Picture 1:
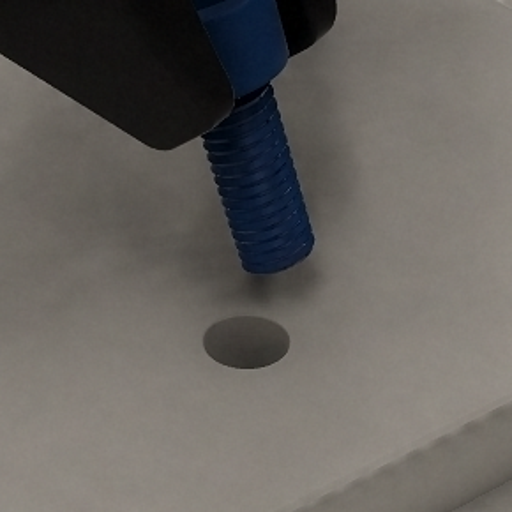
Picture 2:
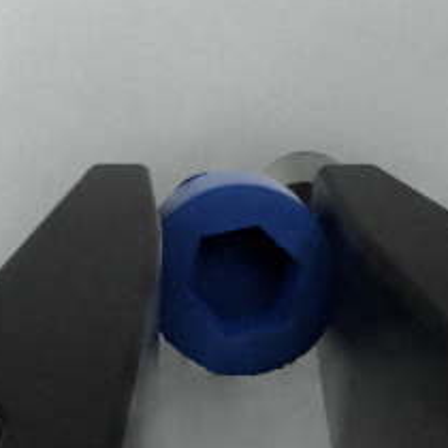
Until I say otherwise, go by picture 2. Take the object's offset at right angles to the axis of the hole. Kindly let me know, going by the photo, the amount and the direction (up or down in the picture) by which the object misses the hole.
Down, 2.1 mm

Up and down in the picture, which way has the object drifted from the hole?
Down

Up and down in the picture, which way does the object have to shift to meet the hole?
Up

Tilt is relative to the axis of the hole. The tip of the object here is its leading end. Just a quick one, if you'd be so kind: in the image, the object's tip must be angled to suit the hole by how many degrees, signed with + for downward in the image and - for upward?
+17°

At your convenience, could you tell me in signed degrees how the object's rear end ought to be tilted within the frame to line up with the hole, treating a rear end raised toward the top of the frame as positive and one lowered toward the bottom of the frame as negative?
+17°

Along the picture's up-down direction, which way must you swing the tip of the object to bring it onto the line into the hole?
Downward

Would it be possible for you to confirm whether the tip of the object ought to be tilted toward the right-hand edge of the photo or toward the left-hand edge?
It ought to be tilted toward the right-hand edge.

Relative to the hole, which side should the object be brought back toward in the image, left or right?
Right

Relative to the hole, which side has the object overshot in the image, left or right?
Left

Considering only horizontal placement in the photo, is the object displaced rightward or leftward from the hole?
It's displaced leftward.
